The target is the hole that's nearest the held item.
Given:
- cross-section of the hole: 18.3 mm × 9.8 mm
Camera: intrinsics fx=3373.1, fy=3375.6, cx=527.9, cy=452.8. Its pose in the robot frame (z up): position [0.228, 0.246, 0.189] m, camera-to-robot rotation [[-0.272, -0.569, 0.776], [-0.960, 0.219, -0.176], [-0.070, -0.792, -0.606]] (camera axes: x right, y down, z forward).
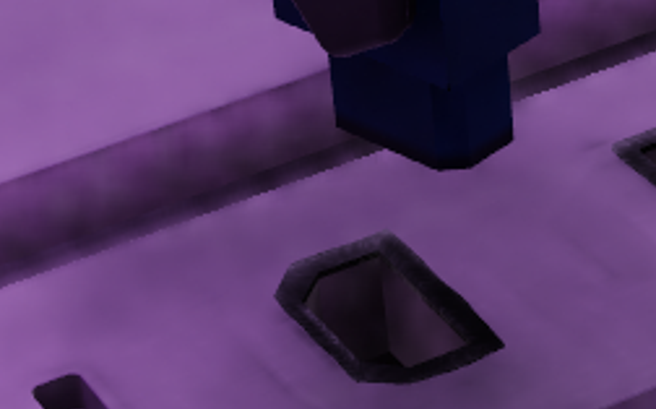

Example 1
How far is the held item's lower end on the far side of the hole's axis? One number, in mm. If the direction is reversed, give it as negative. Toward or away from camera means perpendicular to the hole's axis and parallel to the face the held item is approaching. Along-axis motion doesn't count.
5
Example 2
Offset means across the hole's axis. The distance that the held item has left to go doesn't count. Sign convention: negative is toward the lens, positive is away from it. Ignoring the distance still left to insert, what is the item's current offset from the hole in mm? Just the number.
5
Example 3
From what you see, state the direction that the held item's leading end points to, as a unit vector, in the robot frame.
[0.00, 0.01, -1.00]
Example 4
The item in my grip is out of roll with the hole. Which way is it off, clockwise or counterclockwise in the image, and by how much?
Counterclockwise, by 18.4°.
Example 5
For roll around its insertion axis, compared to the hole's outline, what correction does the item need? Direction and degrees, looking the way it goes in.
Clockwise 18.4°
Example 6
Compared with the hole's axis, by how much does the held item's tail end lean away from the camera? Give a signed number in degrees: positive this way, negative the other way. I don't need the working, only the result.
0.3
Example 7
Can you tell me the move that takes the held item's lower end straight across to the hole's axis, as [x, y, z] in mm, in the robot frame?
[-4.3, 6.2, 0.0]
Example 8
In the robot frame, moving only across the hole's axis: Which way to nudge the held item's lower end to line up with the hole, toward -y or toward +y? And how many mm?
6 mm +y
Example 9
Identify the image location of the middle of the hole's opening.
(377, 313)
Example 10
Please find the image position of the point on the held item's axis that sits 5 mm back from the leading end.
(412, 81)
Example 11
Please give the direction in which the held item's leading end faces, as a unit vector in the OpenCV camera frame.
[0.06, 0.80, 0.60]
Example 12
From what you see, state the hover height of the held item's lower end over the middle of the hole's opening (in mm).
16
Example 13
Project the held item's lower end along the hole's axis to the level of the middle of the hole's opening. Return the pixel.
(431, 273)
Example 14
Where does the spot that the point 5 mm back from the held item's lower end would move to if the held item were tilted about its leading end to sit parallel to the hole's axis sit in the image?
(411, 81)
